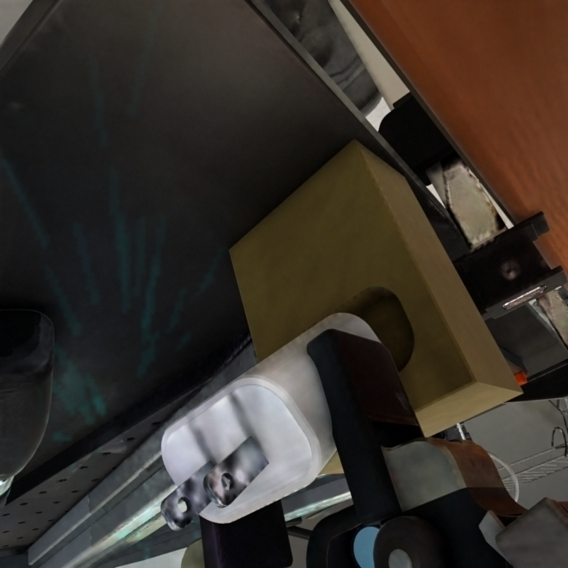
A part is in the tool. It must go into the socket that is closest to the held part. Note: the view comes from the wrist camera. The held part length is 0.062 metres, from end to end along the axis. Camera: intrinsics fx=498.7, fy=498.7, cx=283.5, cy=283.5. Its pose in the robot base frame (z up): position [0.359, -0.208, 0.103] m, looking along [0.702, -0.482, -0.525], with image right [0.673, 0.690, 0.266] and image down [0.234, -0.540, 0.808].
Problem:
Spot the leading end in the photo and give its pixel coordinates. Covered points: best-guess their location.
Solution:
[324, 370]

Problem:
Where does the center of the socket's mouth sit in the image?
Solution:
[347, 349]

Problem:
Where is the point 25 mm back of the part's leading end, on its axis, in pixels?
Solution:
[283, 408]

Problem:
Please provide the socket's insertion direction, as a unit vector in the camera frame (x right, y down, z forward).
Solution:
[0.67, 0.23, 0.70]

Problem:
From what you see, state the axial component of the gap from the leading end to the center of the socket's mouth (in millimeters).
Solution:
12

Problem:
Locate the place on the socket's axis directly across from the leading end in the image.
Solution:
[323, 343]

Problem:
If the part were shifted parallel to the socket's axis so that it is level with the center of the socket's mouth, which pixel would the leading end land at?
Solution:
[349, 375]

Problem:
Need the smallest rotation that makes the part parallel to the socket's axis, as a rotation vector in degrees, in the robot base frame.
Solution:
[0, -30, -1]

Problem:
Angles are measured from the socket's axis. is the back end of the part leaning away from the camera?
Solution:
no

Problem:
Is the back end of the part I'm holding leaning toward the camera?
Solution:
Yes.

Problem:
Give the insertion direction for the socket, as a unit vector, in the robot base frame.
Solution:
[1.00, 0.00, 0.00]

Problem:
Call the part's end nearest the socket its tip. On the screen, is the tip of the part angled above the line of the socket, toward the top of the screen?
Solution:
Yes

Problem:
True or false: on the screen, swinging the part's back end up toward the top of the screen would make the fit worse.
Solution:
False

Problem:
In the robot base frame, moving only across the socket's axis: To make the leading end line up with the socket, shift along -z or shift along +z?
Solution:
-z

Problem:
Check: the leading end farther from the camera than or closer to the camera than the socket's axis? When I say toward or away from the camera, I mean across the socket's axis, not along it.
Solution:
closer

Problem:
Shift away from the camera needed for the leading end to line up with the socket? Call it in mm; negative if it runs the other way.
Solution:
2

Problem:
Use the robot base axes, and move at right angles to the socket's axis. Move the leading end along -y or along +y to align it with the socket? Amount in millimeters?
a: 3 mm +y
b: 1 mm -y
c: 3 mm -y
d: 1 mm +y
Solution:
a
